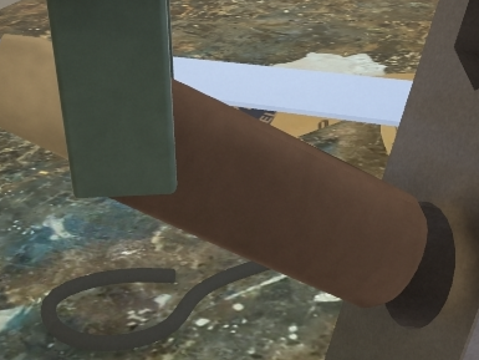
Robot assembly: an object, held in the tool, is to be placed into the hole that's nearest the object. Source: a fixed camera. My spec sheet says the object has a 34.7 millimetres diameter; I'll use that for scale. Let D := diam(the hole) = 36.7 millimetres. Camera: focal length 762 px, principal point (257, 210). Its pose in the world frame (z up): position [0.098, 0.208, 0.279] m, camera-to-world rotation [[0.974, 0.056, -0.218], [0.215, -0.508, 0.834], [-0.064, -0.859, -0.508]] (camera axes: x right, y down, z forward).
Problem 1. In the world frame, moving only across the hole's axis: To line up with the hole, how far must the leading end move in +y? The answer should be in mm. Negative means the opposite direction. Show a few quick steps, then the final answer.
Move down in the image ≈ 2.0 mm, along [-0.06, -0.56, -0.82]
Move away from the camera ≈ -0.4 mm, along [-0.57, 0.70, -0.43]
y: 2.0 × -0.56 + -0.4 × 0.7 = -1.4 mm
So: -1.4
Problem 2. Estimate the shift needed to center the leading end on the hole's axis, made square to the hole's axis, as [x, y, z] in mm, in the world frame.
[0.1, -1.4, -1.5]
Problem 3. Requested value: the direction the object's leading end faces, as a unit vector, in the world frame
[0.80, 0.24, -0.55]
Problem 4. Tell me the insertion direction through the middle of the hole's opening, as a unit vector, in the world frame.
[0.82, 0.44, -0.37]
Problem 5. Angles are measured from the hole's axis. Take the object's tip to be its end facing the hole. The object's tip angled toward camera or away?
toward
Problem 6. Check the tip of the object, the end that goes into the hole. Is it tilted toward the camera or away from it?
Toward the camera
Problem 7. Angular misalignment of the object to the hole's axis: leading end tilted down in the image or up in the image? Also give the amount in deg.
Down, 15 degrees
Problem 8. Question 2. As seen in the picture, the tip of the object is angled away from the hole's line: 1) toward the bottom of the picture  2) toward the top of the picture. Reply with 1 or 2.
1
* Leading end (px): (394, 255)
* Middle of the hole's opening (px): (414, 264)
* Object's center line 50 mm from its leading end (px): (240, 184)
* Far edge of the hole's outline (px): (380, 260)
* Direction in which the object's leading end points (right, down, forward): [0.87, 0.39, 0.30]
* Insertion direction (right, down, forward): [0.92, 0.14, 0.38]
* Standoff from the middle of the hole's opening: 7.1 mm
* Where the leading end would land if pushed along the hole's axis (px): (415, 257)
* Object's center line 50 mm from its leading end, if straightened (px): (230, 233)
